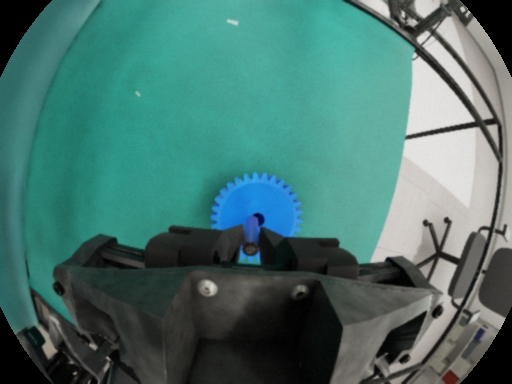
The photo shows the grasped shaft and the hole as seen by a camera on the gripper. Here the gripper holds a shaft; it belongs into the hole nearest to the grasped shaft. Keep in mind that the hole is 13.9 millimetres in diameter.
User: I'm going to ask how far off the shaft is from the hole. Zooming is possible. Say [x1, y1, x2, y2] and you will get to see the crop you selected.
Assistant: [210, 180, 310, 280]
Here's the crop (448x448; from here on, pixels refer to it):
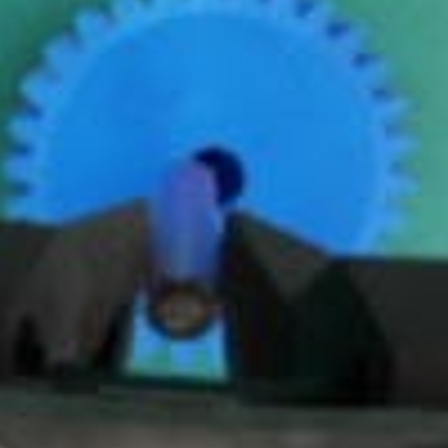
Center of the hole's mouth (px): (212,178)
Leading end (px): (187,184)
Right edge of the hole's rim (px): (242,178)
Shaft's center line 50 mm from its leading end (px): (181,300)
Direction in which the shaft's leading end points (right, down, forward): [0.00, -0.23, 0.97]
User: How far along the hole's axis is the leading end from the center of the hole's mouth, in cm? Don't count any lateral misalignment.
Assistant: Can't tell exactly when looking along the axis: probably 0.00 to 2.00 cm. A side view would settle it.
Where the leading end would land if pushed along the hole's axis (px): (184,170)
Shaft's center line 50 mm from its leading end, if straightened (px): (202,256)
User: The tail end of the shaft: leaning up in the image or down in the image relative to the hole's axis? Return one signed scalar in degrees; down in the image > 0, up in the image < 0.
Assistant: 8.9
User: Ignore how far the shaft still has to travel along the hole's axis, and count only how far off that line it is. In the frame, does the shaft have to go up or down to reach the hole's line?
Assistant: It has to go down in the frame.
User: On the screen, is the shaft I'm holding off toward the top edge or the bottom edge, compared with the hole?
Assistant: top
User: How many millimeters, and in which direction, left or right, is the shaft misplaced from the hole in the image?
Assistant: 6.5 mm, left
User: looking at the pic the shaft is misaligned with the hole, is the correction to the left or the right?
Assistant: to the right
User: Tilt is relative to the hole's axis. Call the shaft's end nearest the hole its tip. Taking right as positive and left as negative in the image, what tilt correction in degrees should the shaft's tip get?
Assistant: -3.8°
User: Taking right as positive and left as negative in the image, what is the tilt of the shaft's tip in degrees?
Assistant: 3.8°
